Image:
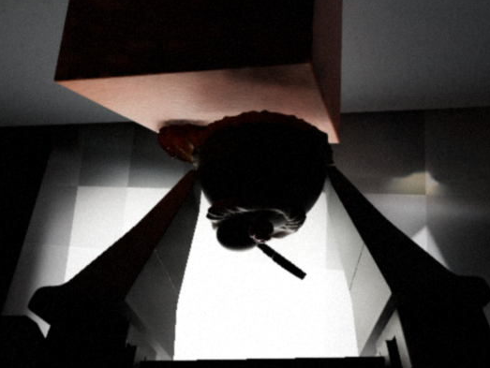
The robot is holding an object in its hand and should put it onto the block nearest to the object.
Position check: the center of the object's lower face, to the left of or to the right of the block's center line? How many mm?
20.2 mm right
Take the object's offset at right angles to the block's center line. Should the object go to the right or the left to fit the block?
It should go to the left.
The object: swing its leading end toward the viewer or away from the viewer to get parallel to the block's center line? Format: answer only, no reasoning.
Toward
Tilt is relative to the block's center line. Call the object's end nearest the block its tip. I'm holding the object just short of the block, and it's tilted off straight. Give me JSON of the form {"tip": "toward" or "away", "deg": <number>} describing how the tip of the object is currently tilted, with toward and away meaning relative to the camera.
{"tip": "away", "deg": 21}
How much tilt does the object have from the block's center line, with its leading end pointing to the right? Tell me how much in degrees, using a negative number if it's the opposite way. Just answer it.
-1
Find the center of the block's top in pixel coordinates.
(223, 118)
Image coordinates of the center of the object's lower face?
(263, 153)
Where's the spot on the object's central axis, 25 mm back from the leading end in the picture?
(262, 201)
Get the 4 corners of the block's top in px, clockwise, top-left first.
(50, 81), (312, 61), (340, 143), (181, 145)
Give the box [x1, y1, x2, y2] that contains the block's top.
[50, 61, 340, 145]
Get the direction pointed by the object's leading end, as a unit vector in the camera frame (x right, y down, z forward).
[0.00, -0.84, 0.54]
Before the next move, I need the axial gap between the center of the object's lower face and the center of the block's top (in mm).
16.1
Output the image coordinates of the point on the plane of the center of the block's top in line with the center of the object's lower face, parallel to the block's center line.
(265, 121)
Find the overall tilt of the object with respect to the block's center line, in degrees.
21
